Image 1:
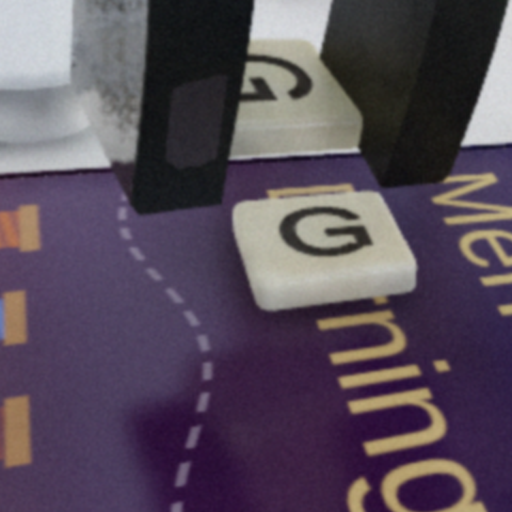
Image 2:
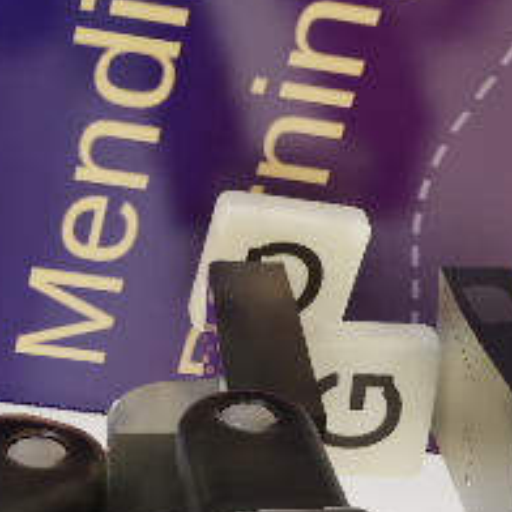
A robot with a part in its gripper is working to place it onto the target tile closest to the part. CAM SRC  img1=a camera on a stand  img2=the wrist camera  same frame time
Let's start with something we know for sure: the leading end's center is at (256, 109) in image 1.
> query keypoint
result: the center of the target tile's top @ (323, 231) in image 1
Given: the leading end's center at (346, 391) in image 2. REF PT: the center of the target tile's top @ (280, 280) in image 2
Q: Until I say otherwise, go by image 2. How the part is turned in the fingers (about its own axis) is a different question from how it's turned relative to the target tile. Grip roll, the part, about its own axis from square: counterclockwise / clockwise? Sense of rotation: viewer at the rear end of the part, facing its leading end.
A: clockwise

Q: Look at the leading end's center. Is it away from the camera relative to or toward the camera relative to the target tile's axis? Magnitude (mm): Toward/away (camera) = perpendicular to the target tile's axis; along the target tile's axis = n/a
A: away, 7 mm

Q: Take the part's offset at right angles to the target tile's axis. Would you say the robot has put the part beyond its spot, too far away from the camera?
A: Yes

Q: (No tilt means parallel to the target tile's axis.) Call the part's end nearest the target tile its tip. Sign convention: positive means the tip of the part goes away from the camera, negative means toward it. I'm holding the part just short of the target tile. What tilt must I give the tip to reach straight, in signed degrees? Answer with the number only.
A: -8

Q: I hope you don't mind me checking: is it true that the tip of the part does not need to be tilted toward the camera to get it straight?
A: No

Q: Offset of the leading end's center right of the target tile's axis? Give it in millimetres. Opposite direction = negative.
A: +4

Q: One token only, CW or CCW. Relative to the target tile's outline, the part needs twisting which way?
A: CW

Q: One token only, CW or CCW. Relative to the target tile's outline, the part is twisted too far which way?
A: CCW

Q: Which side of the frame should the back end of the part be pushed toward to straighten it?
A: Right
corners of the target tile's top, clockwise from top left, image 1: (229, 198), (380, 186), (421, 264), (256, 284)
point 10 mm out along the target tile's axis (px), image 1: (323, 161)
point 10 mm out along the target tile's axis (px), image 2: (293, 328)
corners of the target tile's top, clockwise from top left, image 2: (223, 205), (376, 226), (334, 351), (188, 333)
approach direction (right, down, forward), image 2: [-0.07, -0.53, 0.85]
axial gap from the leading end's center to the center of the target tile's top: 15 mm
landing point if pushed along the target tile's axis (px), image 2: (323, 315)
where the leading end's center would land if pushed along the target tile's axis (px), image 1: (260, 217)

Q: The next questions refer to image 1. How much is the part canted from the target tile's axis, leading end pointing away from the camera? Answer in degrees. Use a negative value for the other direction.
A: +5
